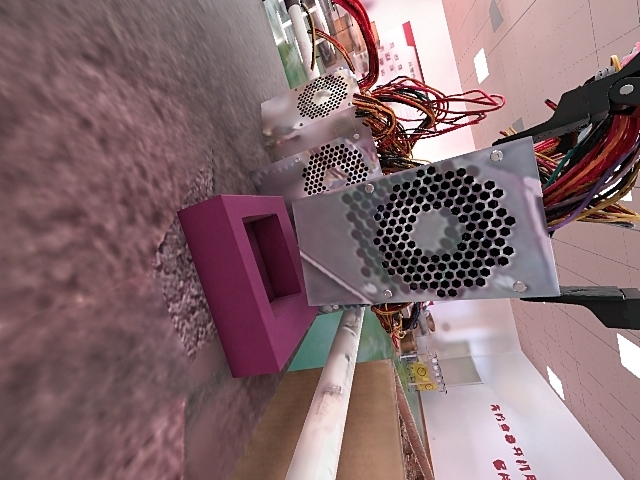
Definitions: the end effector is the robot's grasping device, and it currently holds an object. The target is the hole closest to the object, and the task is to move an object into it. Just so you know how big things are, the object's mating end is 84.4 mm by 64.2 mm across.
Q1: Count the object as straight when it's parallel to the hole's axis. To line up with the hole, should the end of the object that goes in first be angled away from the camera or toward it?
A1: toward
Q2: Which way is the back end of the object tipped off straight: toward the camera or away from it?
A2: The back end is tipped toward the camera.
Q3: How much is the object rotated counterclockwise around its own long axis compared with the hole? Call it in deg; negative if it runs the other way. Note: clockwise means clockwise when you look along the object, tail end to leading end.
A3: -7
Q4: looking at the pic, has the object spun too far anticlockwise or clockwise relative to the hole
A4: clockwise
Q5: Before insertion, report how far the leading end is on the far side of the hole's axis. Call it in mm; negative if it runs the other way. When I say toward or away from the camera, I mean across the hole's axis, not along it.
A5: +10
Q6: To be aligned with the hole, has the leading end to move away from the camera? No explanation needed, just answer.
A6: no
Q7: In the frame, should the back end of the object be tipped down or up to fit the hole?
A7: up
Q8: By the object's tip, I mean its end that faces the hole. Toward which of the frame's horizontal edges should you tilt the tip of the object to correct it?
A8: Toward the bottom edge
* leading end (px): (318,249)
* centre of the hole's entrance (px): (276,260)
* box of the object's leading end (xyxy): [291, 200, 340, 306]
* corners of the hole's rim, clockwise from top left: (241,217), (276,212), (302,292), (275,321)
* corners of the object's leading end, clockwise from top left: (291,200), (326,205), (340,287), (308,306)
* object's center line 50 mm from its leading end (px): (373,240)
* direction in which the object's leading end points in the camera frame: [-0.87, 0.15, 0.47]
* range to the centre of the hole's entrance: 23.4 cm
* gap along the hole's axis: 38 mm
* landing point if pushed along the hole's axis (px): (281,259)
